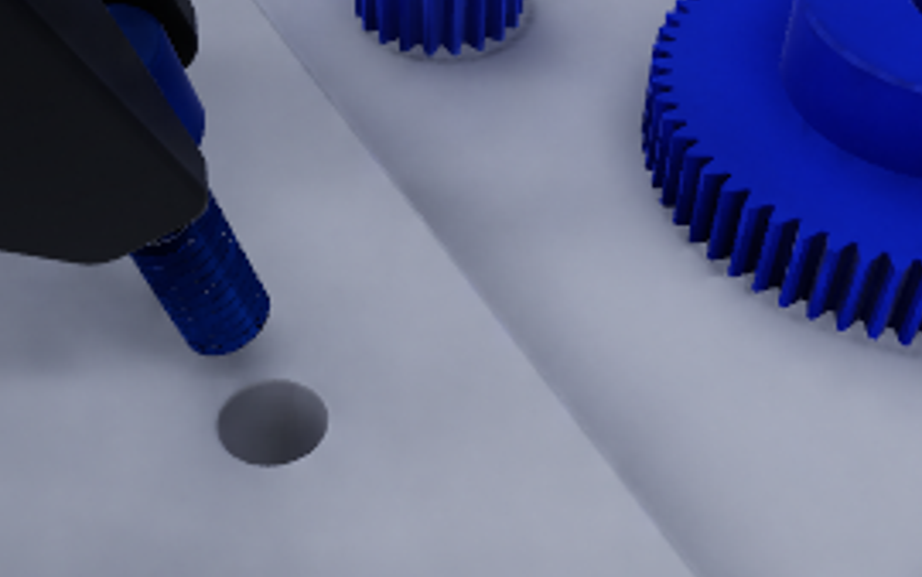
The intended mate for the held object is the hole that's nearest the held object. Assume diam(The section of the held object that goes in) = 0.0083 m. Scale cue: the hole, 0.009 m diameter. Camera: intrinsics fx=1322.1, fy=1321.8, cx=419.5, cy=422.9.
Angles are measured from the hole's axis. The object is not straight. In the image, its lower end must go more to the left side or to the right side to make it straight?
left

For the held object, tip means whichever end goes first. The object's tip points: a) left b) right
b

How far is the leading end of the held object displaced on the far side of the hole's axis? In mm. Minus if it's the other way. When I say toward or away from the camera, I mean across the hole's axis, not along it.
8.3

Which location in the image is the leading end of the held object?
(227, 318)

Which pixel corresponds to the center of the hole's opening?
(272, 420)

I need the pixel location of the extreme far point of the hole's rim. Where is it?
(265, 379)

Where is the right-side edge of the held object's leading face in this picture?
(272, 302)

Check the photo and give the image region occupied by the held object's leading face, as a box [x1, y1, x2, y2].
[182, 281, 272, 356]

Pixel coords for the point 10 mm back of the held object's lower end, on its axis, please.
(180, 239)

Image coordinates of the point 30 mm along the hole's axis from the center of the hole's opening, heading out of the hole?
(230, 139)

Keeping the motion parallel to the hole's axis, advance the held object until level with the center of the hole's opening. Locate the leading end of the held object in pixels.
(233, 353)
